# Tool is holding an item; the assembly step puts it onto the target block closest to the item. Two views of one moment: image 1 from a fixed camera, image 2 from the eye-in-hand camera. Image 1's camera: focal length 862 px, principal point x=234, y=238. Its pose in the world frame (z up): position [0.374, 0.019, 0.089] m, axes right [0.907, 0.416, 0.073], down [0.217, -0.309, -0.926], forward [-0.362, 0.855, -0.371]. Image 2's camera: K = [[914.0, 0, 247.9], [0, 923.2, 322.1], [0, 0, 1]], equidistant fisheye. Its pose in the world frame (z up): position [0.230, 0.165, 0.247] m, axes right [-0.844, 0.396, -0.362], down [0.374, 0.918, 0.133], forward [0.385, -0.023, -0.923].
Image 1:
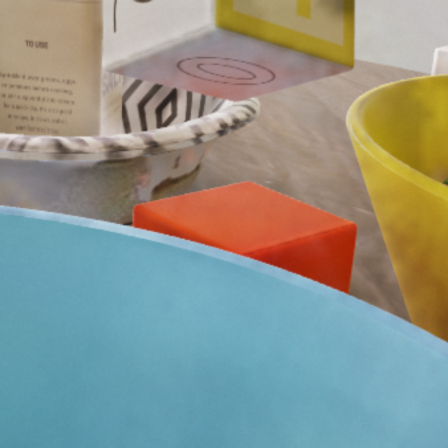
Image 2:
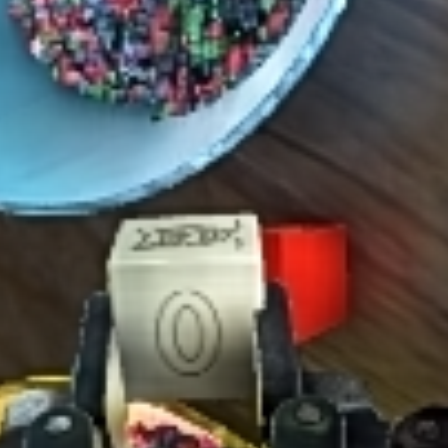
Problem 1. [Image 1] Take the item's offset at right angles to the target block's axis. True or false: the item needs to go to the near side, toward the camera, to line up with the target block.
False

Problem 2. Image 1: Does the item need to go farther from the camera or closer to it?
Farther from the camera, by 2.6 mm.

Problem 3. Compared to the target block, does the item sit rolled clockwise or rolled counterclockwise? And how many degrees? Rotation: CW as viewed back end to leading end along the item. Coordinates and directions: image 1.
Clockwise, 3°

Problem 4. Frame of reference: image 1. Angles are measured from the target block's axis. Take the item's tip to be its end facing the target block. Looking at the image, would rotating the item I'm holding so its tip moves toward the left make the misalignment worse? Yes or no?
No

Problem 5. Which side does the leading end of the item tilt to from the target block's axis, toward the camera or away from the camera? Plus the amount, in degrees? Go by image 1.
Toward, 27°

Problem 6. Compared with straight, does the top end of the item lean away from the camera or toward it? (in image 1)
away
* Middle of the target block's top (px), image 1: x=245, y=213
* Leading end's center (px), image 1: x=227, y=71
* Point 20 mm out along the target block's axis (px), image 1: x=254, y=101
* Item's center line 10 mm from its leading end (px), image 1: x=228, y=11
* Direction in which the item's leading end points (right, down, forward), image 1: [-0.02, 1.00, -0.09]
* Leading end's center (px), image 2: x=192, y=279
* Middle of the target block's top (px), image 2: x=229, y=292
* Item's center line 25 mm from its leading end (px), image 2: x=189, y=324
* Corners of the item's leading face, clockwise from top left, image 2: x=121, y=218, x=256, y=212, x=260, y=338, x=132, y=343
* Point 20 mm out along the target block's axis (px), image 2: x=196, y=301
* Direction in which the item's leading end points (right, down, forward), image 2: [-0.03, -0.39, 0.92]
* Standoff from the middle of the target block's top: 25.1 mm
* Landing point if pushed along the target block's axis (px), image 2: x=234, y=270
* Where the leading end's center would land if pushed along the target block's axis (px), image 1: x=216, y=216
